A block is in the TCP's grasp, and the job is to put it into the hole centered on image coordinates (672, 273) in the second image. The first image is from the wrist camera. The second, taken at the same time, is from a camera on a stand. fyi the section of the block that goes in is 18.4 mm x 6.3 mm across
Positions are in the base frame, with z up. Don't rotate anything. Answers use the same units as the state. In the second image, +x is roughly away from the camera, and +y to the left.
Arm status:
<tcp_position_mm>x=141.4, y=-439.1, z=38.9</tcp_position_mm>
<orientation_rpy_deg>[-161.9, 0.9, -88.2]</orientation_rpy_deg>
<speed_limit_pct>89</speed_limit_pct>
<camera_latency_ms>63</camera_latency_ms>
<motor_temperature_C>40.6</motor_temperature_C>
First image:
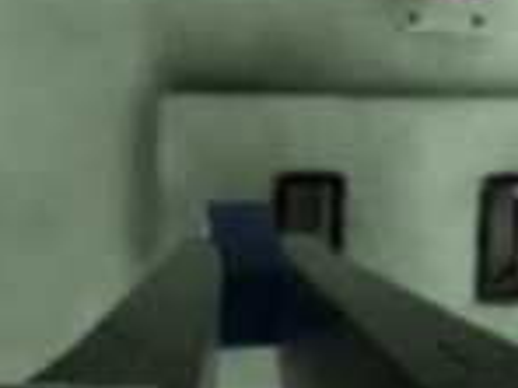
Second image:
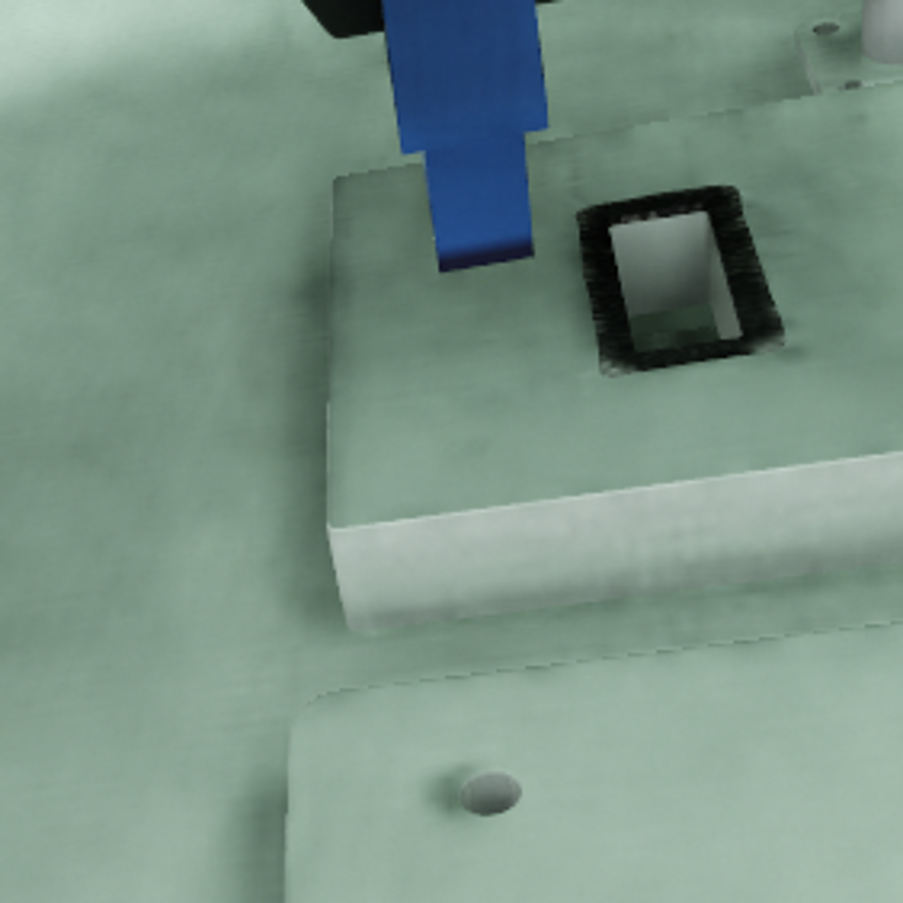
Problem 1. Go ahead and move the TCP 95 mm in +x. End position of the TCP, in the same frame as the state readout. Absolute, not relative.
x=236.4, y=-439.1, z=38.9
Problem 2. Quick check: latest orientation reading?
[-161.9, 0.9, -88.2]
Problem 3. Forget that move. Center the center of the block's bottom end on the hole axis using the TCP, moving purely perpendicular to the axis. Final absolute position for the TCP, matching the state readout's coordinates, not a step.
x=141.7, y=-452.4, z=38.9
